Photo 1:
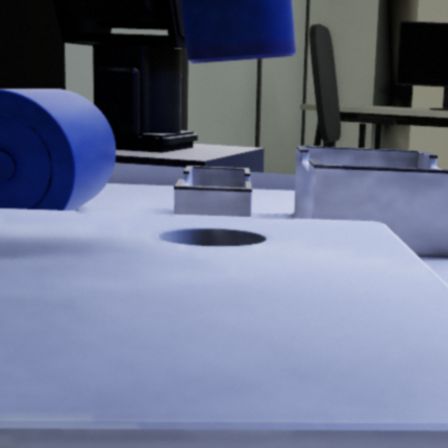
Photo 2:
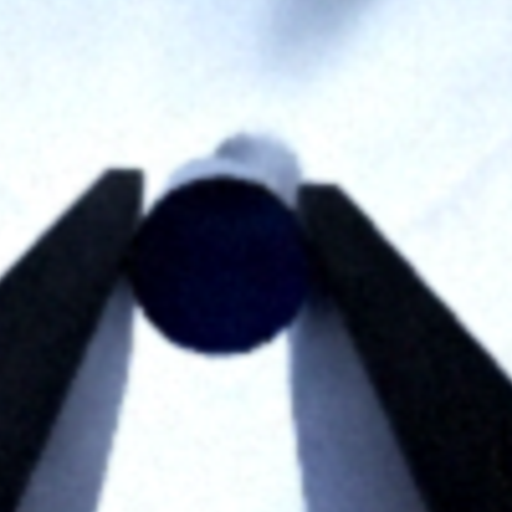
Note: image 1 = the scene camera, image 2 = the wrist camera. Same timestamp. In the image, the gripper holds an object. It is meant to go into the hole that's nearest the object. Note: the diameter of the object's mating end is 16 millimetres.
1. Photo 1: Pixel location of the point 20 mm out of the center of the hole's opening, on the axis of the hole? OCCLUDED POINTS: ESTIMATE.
(214, 107)
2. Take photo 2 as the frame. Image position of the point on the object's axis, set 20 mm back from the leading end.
(213, 227)
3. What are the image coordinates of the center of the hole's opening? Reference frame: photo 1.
(212, 236)
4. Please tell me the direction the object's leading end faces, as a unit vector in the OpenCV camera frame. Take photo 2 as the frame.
[0.02, -0.05, 1.00]
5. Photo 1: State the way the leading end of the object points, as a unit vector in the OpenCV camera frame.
[0.07, 0.96, 0.26]
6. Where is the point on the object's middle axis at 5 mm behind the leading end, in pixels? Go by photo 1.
(239, 24)
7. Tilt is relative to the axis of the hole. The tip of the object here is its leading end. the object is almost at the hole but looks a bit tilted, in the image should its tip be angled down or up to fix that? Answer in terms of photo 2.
its tip should be angled up.
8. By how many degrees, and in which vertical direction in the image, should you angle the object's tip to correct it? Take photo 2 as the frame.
6° up
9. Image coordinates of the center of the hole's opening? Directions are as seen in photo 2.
(253, 178)
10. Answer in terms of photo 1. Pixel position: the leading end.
(242, 59)
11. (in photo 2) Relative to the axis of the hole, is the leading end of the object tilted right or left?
left
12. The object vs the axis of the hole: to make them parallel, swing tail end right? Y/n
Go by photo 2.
no
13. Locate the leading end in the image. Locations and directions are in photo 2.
(212, 211)
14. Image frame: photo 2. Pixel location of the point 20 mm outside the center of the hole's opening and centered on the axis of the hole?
(251, 200)
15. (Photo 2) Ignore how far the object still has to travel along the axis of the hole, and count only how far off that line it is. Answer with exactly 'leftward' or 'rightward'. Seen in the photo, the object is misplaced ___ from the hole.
leftward
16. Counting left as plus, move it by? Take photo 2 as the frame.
-5.5 mm
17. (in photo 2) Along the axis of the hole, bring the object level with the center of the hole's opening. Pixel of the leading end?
(221, 180)
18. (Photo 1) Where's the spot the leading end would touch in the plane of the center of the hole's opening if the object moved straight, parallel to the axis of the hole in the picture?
(238, 241)
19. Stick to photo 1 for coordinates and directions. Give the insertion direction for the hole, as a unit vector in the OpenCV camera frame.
[-0.05, 0.97, 0.23]
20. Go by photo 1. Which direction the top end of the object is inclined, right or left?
It is inclined to the left.
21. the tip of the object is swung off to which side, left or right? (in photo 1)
right
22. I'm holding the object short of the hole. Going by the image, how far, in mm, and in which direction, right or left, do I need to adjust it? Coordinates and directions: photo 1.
4.0 mm, left
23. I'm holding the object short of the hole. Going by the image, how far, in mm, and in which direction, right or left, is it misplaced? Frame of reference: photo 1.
4.0 mm, right
